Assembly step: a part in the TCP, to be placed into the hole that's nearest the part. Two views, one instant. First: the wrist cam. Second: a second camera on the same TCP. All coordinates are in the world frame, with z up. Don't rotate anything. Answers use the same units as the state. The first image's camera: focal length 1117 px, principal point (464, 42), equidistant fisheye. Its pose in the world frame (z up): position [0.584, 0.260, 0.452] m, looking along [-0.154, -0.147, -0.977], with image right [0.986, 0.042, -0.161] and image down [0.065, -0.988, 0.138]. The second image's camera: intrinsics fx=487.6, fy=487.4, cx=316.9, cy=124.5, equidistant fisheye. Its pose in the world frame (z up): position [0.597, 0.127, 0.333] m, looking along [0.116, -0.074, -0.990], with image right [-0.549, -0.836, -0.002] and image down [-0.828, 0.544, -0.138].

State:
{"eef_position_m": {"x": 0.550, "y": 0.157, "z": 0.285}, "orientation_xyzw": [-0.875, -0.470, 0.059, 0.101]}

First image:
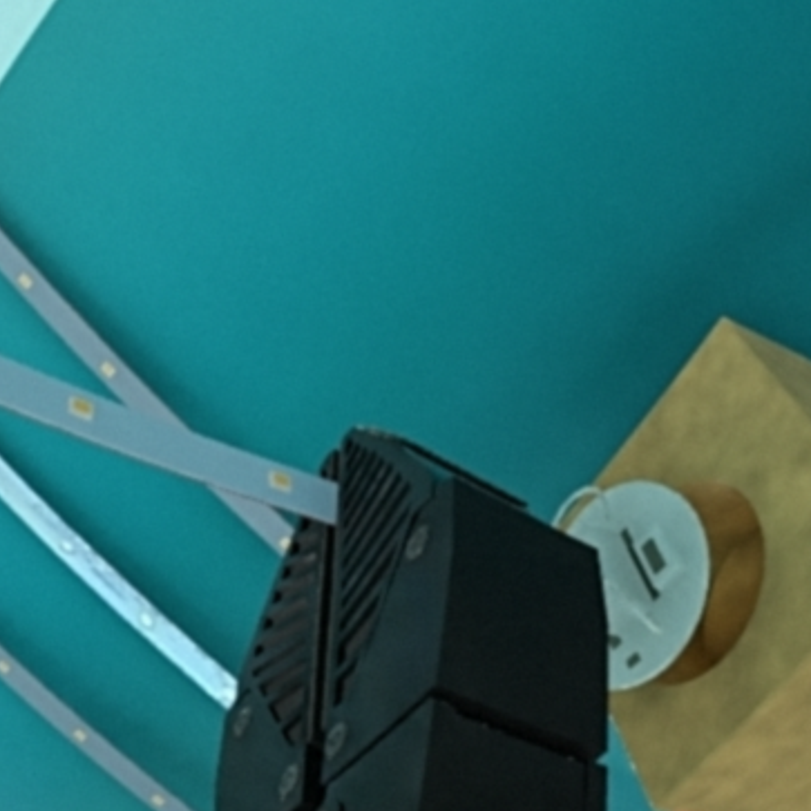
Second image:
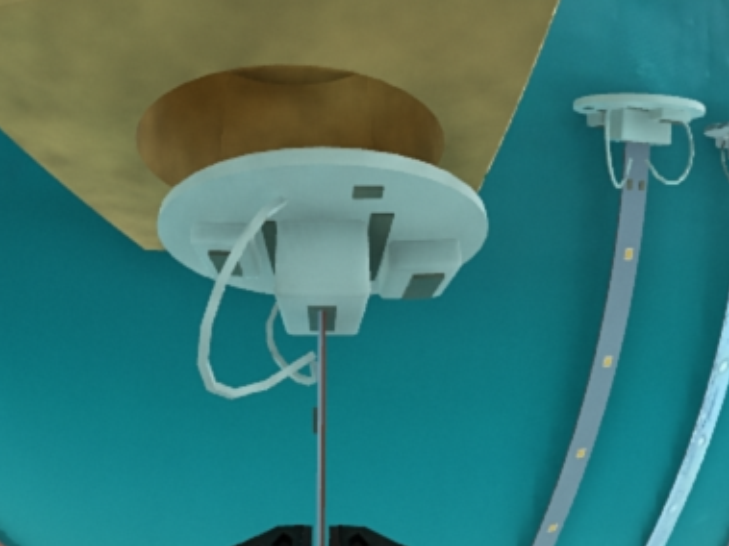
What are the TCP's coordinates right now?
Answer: {"x": 0.550, "y": 0.157, "z": 0.285}
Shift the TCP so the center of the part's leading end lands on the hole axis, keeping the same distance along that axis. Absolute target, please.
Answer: {"x": 0.552, "y": 0.161, "z": 0.284}
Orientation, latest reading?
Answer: [-0.875, -0.470, 0.059, 0.101]
